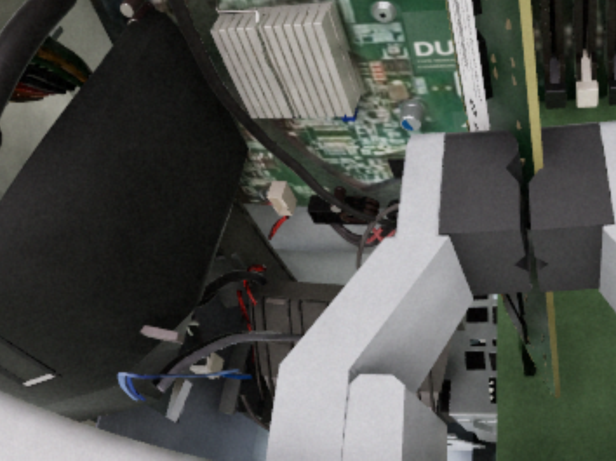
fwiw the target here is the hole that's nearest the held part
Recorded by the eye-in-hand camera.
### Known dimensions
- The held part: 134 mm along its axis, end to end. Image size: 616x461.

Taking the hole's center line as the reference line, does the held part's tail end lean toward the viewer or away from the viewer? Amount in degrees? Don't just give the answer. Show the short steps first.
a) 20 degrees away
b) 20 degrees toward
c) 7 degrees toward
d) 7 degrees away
If it were straight, the held part would be seen about 20° from end-on
It's seen about 27° from end-on
Its tail end leans 27 - 20 = 7° away from the viewer, so its leading end points toward the viewer
=> d

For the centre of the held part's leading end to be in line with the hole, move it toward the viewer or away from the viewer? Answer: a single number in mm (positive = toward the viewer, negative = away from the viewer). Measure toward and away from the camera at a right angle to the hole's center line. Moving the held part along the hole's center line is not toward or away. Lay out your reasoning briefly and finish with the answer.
Leading end at [529, 349], hole at [528, 315]
Gap along the axis ≈ 13.5 mm
Pushed straight in, it lands at [532, 366]
Its miss has a component of 51.3 px toward the viewer
Scale that way ≈ 3.43 px/mm
Offset = 51.3 / 3.43 = 15.0 mm
=> -15.0

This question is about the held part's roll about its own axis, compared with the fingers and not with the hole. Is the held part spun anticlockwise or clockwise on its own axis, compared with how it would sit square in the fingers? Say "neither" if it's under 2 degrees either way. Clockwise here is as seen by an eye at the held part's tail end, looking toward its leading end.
anticlockwise

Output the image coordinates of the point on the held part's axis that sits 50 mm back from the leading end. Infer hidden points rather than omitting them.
[509, 219]

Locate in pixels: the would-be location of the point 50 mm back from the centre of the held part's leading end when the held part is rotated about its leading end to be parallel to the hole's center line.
[513, 247]

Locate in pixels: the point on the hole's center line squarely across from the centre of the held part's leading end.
[525, 295]
